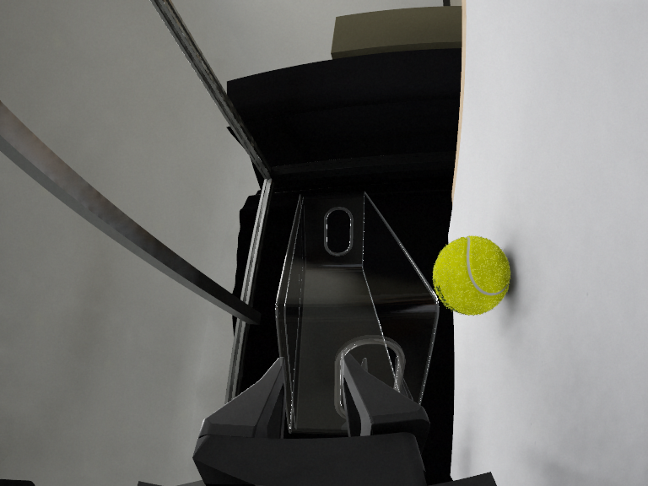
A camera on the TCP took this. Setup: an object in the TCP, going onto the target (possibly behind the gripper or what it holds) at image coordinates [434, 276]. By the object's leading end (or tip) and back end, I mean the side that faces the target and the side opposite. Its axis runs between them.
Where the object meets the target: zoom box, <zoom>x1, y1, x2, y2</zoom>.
<zoom>210, 156, 540, 486</zoom>
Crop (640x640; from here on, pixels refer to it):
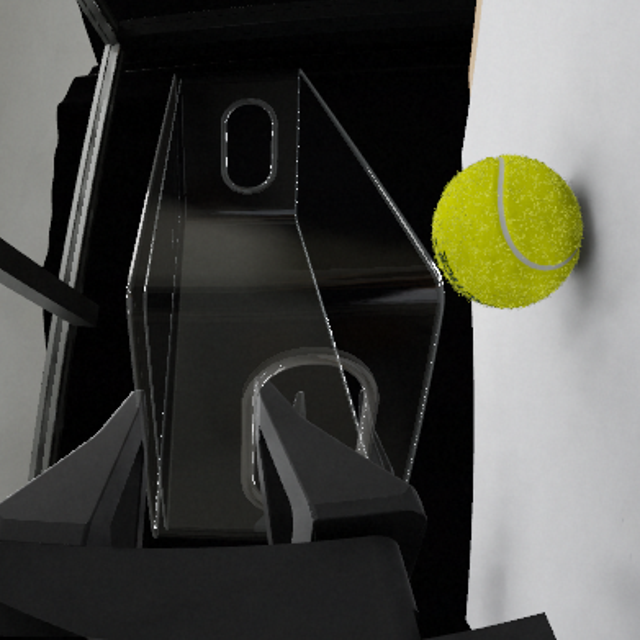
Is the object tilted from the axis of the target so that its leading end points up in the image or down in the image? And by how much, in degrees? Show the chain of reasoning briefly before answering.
Leading end at (336, 235)
50 mm back along its center line: (220, 238)
If it were straight, that would be at (223, 237)
The difference has a component of 1.0 px down in the image
At about 2.31 px/mm, that's 1.0 / 2.31 = 0.4 mm
Its back end leans asin(0.4 / 50) = 0° that way
Answer: 0°
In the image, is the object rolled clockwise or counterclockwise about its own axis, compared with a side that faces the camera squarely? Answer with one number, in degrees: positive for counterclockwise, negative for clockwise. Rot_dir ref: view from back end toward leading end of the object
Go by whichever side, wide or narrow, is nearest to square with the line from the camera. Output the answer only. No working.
-26
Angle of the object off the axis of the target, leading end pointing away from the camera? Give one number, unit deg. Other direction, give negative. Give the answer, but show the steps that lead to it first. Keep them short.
If it were straight, the object would be seen about 95° from end-on
It's seen about 79° from end-on
Its back end leans 95 - 79 = 16° closer to the camera, so its leading end points farther from the camera
Answer: 16
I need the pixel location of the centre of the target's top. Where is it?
(434, 234)
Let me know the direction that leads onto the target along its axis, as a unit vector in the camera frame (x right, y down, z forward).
[0.97, -0.04, -0.25]
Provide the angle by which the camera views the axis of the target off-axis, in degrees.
86
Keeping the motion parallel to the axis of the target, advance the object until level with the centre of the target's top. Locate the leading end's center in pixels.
(435, 232)
